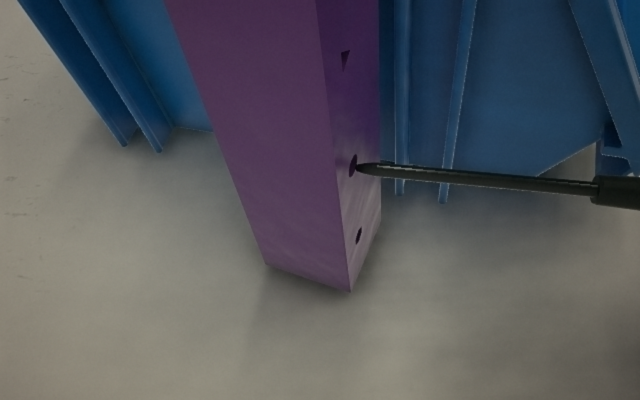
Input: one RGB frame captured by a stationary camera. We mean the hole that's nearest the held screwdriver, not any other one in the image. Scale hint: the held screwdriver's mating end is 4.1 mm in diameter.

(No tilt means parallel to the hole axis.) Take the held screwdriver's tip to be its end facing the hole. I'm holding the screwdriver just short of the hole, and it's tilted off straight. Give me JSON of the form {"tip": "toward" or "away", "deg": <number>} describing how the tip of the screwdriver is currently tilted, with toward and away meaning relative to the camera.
{"tip": "toward", "deg": 8.3}

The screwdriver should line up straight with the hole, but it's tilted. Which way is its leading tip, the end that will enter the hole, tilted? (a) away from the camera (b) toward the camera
b

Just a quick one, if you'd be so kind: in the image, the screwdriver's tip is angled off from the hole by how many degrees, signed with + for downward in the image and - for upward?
+8.9°

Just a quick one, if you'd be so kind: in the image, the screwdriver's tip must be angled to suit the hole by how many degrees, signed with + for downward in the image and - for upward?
-8.9°
